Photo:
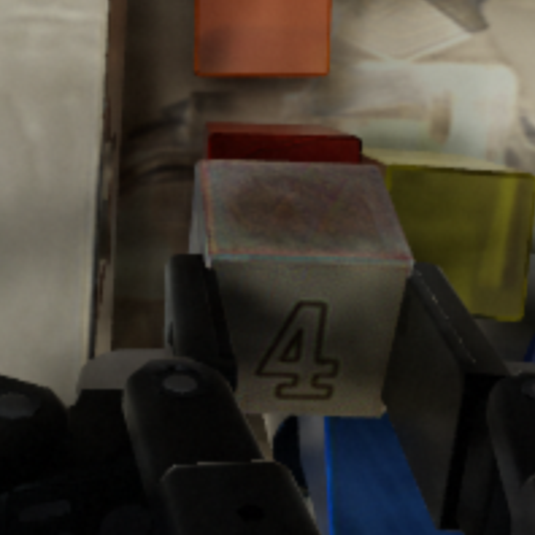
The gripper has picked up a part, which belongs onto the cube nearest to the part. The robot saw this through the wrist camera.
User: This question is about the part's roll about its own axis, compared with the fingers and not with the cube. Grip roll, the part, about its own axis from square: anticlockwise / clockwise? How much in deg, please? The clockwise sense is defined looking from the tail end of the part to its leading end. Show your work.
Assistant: Across its leading end, its midline runs from (189, 233) to (365, 238)
Square in the fingers, that would run from (189, 233) to (365, 238)
So it's rolled about 0°
=> 0°
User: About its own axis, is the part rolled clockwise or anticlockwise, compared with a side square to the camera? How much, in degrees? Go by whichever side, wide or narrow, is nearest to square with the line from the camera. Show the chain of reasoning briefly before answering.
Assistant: Across its leading end, its midline runs from (189, 233) to (365, 238)
Square to the camera, that would run from (191, 254) to (365, 217)
So it's rolled about 16° clockwise
=> Clockwise, 16°
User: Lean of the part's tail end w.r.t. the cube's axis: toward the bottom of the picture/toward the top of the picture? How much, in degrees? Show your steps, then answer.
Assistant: Leading end at (277, 236)
20 mm back along its center line: (293, 309)
If it were straight, that would be at (288, 254)
The difference has a component of 57.4 px toward the bottom of the picture
At about 6.58 px/mm, that's 57.4 / 6.58 = 8.7 mm
Its tail end leans asin(8.7 / 20) = 26° that way, so its leading end points toward the top of the picture
=> Down, 26°
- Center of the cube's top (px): (282, 210)
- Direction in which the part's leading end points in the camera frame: [0.01, -0.54, 0.84]
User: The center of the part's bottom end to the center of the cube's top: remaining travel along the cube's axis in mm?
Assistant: Hard to tell from nearly end-on: probably 23 to 46 mm. A side view would help.
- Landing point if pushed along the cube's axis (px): (266, 217)
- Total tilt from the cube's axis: 26°
